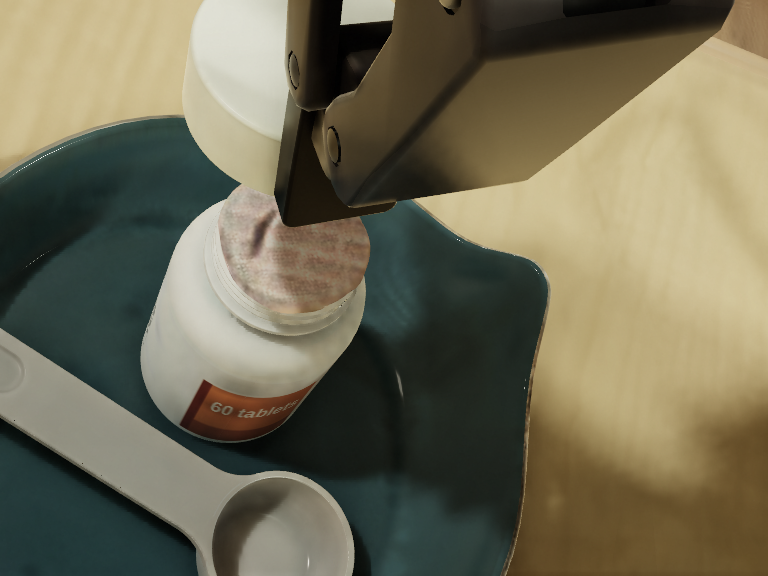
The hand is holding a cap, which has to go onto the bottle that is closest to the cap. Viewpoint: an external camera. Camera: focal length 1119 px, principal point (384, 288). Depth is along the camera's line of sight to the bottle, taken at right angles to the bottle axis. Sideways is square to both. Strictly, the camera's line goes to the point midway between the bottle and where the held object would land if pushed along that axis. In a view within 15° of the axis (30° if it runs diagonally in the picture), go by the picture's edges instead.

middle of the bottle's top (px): (296, 240)
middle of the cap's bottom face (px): (297, 107)
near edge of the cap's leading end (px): (252, 189)
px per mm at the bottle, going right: 4.3
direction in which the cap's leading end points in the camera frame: [-0.23, 0.50, 0.84]
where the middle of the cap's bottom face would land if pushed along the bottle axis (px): (244, 222)
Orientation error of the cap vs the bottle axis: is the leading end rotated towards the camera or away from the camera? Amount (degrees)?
3.7 degrees towards
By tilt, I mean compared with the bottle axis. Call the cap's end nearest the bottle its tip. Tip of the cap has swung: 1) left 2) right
2
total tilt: 7.6 degrees
